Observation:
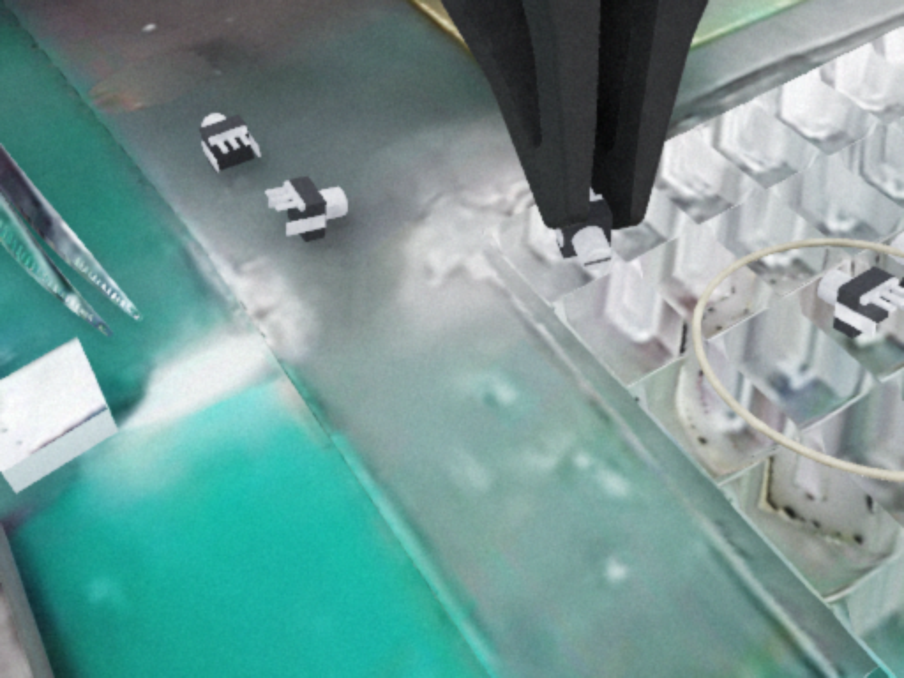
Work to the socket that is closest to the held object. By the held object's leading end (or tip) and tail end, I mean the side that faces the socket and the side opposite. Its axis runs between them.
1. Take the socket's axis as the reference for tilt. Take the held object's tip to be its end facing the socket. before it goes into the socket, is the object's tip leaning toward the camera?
no
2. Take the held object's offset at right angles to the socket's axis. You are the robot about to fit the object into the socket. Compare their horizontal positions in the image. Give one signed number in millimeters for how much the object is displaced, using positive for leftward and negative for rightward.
-6 mm
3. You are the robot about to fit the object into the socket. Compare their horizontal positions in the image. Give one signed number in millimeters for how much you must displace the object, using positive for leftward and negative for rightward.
+6 mm
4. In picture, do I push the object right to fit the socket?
No
